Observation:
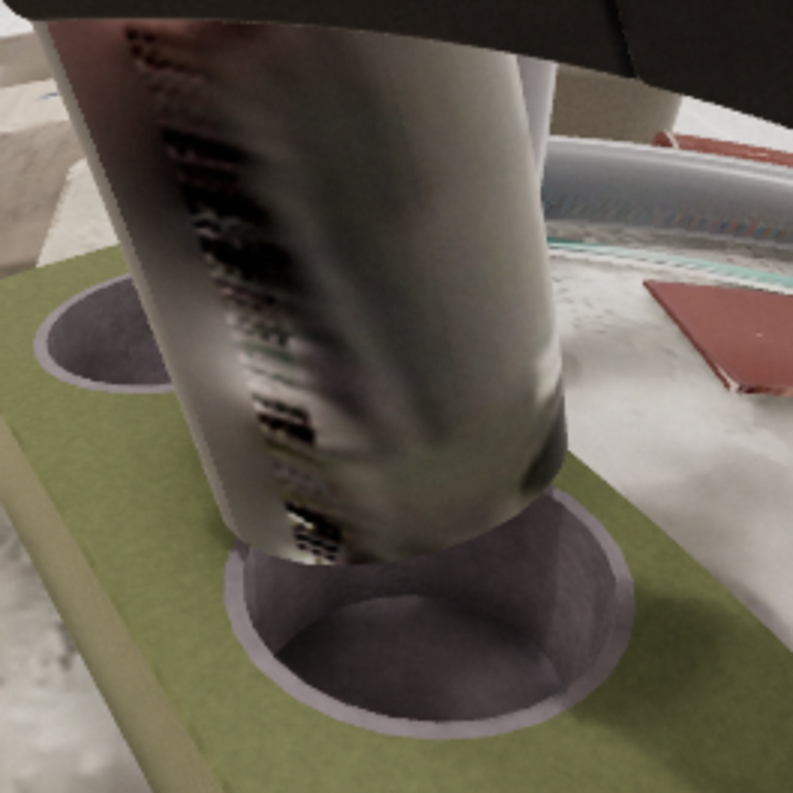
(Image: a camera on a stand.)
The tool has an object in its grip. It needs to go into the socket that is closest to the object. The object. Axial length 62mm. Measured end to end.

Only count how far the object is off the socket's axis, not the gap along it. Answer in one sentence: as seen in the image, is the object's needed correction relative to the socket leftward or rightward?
Its needed correction is rightward.
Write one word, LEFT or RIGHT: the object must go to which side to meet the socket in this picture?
RIGHT
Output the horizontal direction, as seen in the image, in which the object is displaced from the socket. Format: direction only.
left
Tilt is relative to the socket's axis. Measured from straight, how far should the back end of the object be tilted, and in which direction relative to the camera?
2°, toward the camera
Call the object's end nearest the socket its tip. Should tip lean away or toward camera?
away
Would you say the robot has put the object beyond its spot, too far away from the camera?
Yes
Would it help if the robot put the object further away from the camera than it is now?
No
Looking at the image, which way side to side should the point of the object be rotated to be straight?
Left
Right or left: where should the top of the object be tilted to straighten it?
right
